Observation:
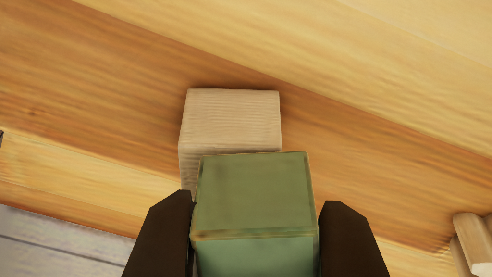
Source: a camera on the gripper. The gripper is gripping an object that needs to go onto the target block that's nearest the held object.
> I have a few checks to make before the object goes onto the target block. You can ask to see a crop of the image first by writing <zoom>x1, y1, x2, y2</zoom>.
<zoom>100, 7, 370, 277</zoom>
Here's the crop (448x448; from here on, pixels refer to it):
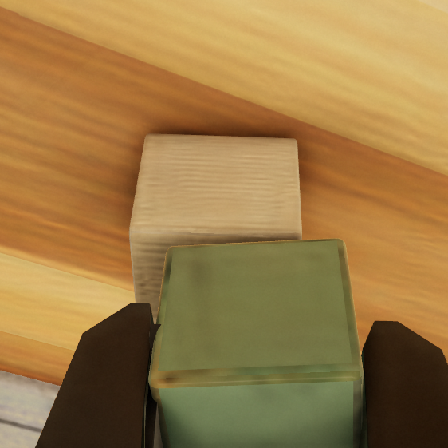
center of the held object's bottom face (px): (260, 306)
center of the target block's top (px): (214, 292)
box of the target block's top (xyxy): [126, 231, 303, 344]
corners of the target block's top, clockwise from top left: (126, 231), (303, 237), (291, 344), (137, 339)
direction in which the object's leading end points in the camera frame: [0.02, -0.61, 0.80]
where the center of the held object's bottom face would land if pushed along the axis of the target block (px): (260, 269)
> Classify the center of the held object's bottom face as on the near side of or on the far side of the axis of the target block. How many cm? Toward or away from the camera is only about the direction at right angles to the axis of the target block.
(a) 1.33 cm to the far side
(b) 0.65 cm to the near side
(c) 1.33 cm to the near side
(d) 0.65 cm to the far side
b
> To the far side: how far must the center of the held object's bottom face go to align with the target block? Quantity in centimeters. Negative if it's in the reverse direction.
0.65
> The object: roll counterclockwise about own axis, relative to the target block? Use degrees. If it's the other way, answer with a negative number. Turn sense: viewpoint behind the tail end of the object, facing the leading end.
6
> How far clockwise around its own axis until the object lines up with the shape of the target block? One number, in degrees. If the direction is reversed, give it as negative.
6
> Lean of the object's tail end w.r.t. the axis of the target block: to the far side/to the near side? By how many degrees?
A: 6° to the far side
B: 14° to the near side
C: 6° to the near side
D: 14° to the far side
C
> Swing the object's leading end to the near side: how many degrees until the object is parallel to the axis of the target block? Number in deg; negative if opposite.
6
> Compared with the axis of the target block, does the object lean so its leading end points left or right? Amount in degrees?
0°
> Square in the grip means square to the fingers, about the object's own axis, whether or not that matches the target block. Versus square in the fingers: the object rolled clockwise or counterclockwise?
counterclockwise
